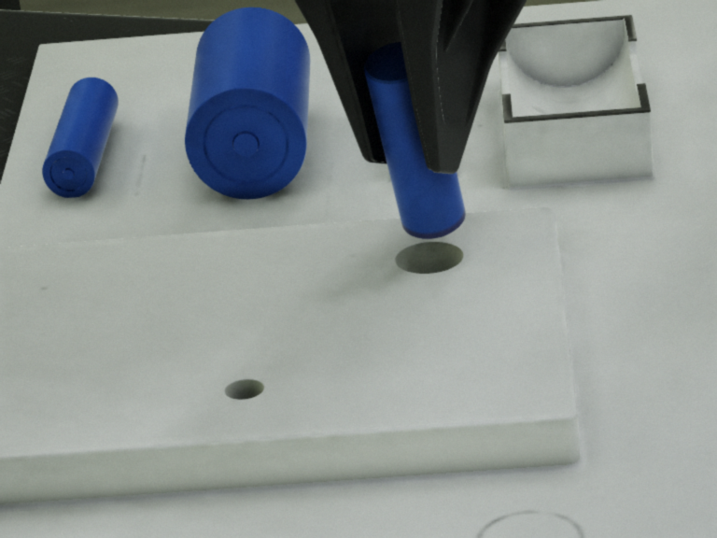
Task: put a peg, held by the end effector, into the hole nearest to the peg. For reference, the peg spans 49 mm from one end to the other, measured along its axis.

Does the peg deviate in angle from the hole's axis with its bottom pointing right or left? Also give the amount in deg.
6° right
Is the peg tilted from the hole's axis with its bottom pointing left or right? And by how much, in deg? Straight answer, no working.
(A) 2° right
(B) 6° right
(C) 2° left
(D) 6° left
B
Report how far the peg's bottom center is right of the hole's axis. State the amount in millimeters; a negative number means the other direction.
2.0
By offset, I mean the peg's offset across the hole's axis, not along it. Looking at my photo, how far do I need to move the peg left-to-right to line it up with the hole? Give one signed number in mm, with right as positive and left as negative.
-2.0 mm
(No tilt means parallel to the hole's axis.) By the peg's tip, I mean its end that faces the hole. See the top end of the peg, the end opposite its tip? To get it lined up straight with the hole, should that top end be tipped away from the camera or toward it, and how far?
Away from the camera, 13 degrees.
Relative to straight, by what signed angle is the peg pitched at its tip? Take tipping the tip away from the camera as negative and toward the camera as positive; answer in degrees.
-13°
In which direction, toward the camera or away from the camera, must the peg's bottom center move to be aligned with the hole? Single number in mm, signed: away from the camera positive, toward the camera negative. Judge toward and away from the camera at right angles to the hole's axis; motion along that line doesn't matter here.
-3.0
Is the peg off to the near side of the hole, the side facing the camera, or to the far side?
far
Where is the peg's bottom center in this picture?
(433, 218)
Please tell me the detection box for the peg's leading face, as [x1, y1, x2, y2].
[402, 197, 466, 240]
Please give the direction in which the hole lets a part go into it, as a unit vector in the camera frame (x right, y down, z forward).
[0.09, 0.88, 0.46]
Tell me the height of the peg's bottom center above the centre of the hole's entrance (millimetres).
9.0
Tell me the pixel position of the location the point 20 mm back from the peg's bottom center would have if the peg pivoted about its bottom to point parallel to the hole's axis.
(427, 145)
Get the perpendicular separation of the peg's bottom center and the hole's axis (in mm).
3.6
